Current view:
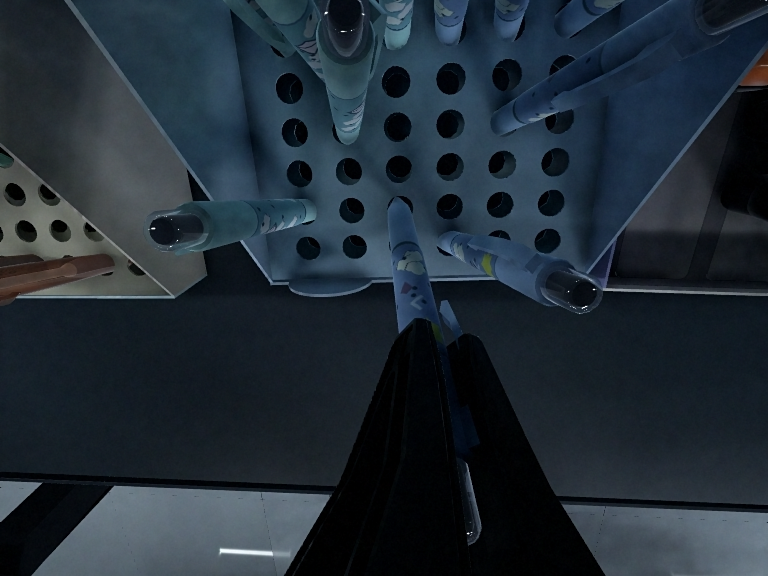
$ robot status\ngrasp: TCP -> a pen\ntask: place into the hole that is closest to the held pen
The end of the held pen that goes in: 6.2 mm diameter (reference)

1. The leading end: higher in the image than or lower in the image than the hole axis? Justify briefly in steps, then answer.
Leading end at [396, 199], hole at [400, 208]
Gap along the axis ≈ 0.8 mm
Pushed straight in, it lands at [396, 198]
Its miss has a component of 10.2 px toward the top of the picture
Scale that way ≈ 2.24 px/mm
Offset = 10.2 / 2.24 = 4.6 mm
So: Higher

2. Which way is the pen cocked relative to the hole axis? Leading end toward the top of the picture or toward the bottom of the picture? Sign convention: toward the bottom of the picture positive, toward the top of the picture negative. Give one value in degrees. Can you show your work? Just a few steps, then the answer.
Leading end at [396, 199]
50 mm back along its center line: [406, 254]
If it were straight, that would be at [388, 222]
The difference has a component of 32.7 px toward the bottom of the picture
At about 2.9 px/mm, that's 32.7 / 2.9 = 11.3 mm
Its tail end leans asin(11.3 / 50) = 13° that way, so its leading end points toward the top of the picture
So: -13

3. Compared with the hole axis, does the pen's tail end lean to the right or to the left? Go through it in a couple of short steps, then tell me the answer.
Leading end at [396, 199]
50 mm back along its center line: [406, 254]
If it were straight, that would be at [388, 222]
The difference has a component of 18.1 px to the right
At about 2.97 px/mm, that's 18.1 / 2.97 = 6.1 mm
Its tail end leans asin(6.1 / 50) = 7° that way, so its leading end points to the left
So: Right

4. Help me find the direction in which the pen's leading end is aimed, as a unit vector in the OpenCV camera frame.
[-0.04, -0.56, 0.83]

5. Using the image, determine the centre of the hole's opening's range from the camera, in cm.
18.5 cm
